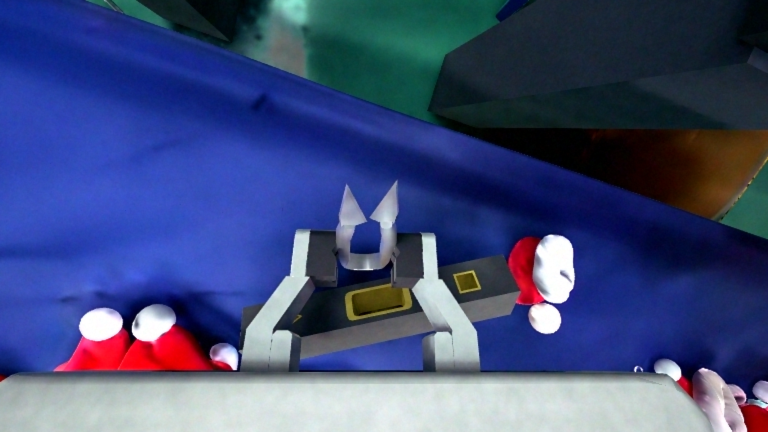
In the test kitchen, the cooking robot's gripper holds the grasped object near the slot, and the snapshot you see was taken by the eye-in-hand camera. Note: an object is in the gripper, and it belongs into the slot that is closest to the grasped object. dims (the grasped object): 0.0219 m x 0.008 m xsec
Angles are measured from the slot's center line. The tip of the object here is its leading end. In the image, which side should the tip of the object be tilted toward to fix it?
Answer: Right

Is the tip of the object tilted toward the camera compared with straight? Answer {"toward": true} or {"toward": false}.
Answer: {"toward": false}

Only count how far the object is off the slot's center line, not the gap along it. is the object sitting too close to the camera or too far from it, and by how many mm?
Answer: too far from the camera, 13.7 mm

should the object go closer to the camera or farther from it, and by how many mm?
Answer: closer to the camera, 13.7 mm

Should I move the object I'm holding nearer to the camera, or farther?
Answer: I should move it nearer.

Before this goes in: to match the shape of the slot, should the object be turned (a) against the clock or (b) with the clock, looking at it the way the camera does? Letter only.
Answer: a

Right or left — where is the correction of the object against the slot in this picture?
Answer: Right
